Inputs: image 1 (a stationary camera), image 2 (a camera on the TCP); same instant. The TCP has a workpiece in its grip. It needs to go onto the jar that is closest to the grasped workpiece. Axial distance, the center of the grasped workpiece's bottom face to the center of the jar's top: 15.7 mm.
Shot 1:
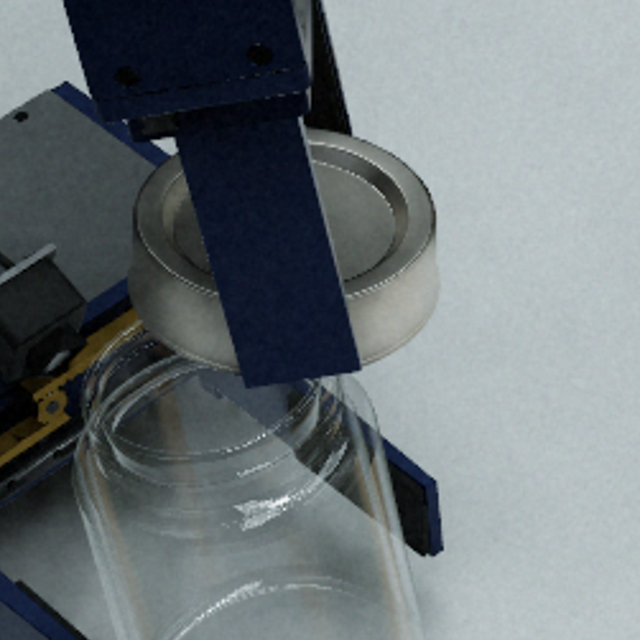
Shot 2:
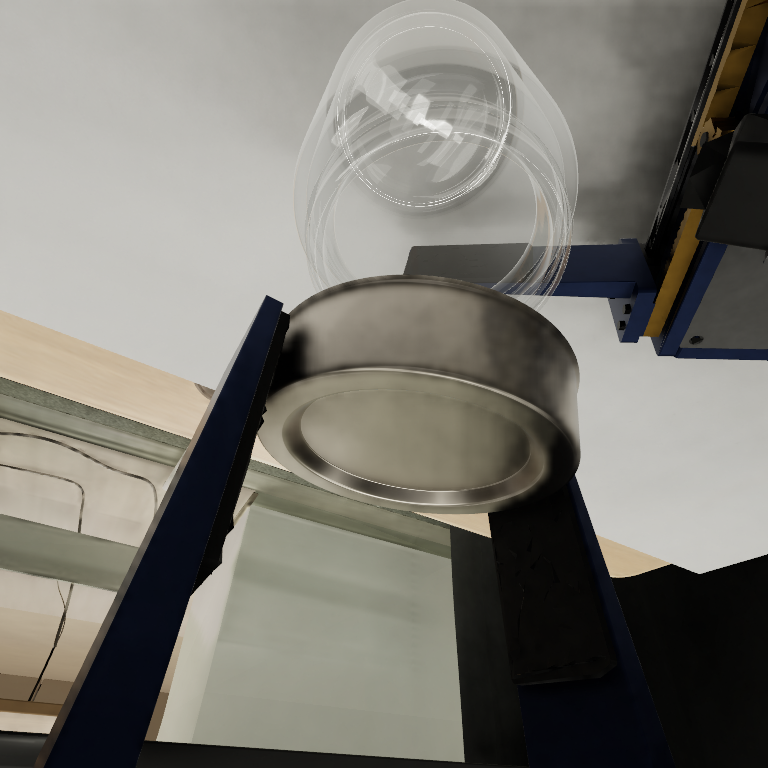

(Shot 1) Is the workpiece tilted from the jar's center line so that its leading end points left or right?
left
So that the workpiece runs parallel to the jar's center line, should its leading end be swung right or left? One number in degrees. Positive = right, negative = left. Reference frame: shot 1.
11
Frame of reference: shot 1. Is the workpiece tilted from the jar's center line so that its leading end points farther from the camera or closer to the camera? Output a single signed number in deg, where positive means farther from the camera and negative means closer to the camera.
2
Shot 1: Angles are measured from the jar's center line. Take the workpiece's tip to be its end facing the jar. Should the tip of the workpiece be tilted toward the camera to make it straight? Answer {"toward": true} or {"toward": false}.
{"toward": true}
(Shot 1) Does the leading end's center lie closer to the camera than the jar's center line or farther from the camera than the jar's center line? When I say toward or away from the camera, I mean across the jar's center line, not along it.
farther
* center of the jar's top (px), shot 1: (204, 373)
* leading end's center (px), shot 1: (283, 281)
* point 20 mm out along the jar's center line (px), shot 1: (188, 308)
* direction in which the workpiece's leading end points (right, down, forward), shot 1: [0.00, 0.79, 0.61]
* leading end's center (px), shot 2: (418, 386)
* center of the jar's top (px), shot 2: (435, 267)
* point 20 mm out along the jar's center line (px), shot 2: (440, 321)
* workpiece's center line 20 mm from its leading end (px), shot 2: (409, 459)
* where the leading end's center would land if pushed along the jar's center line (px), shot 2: (417, 344)
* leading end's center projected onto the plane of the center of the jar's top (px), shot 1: (295, 332)
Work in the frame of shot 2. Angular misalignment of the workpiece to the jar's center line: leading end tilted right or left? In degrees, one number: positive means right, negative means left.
7
